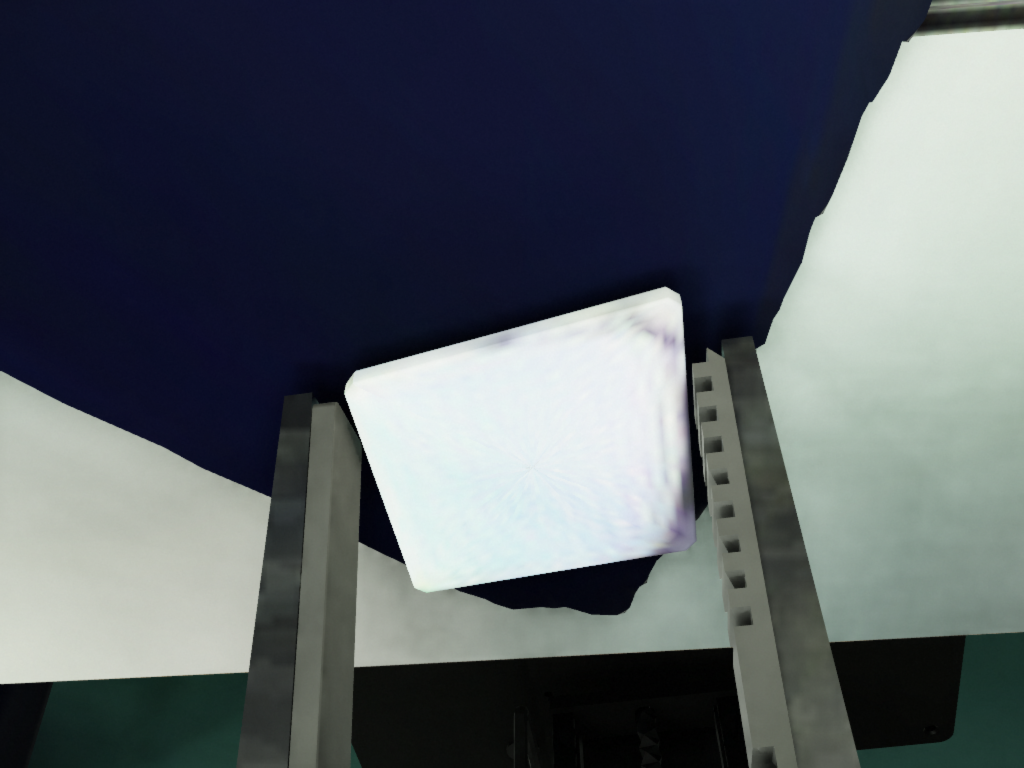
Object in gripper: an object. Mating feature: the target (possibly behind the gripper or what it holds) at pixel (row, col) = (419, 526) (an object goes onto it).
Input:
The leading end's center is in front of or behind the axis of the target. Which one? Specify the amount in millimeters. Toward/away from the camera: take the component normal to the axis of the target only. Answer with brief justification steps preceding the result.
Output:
Leading end at (533, 447), target at (526, 419)
Gap along the axis ≈ 3.0 mm
Pushed straight on, it lands at (533, 432)
Its miss has a component of 12.5 px away from the viewer
Scale that way ≈ 5.88 px/mm
Offset = 12.5 / 5.88 = 2.1 mm
Answer: Behind, 2.1 mm
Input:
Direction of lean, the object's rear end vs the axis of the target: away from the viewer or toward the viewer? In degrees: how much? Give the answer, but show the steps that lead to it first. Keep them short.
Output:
If it were straight, the object would be seen about 40° from end-on
It's seen about 41° from end-on
Its rear end leans 41 - 40 = 1° away from the viewer, so its leading end points toward the viewer
Answer: Away, 1°
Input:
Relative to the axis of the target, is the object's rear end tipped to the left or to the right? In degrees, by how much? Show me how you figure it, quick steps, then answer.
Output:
Leading end at (533, 447)
10 mm back along its center line: (535, 500)
If it were straight, that would be at (535, 499)
The difference has a component of 0.5 px to the right
At about 8.14 px/mm, that's 0.5 / 8.14 = 0.1 mm
Its rear end leans asin(0.1 / 10) = 1° that way, so its leading end points to the left
Answer: Right, 1°
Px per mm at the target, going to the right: 7.6
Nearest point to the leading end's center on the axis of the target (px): (526, 434)
